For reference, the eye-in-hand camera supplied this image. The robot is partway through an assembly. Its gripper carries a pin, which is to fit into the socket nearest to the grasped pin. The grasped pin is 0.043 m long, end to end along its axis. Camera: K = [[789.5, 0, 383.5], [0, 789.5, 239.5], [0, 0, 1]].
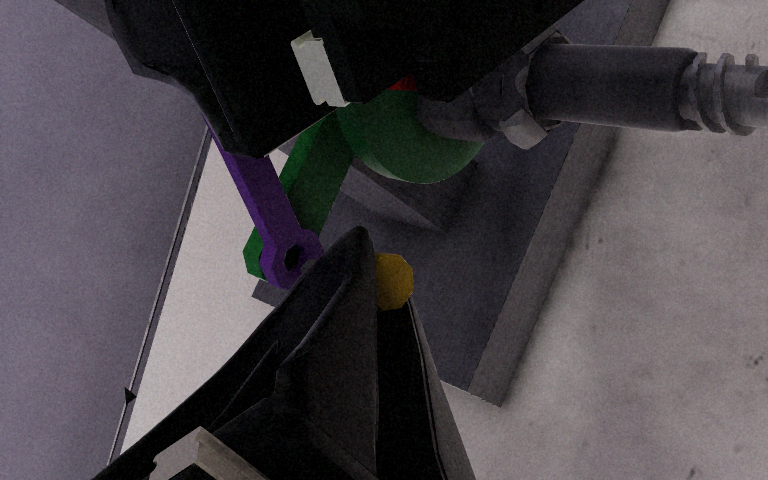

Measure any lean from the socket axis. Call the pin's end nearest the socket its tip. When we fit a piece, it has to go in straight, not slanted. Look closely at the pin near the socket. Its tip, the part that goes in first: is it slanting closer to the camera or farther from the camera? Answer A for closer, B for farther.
B
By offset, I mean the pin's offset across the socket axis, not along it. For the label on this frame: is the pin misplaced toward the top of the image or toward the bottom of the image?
Bottom
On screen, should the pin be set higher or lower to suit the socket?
higher
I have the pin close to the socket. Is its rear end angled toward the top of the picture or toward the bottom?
Top
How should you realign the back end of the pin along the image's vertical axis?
Tilt it down
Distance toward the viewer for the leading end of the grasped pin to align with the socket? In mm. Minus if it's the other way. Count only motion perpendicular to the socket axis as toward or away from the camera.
-0.1
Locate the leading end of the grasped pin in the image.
(304, 269)
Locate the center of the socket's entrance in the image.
(298, 259)
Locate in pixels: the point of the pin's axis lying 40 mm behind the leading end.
(384, 281)
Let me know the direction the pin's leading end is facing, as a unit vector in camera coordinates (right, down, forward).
[-0.56, -0.04, 0.83]
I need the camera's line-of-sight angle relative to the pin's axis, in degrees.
29 degrees
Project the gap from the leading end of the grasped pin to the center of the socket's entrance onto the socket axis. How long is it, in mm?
4.0 mm
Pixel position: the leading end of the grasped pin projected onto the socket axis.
(307, 262)
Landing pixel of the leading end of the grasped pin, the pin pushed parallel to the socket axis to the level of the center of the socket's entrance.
(295, 266)
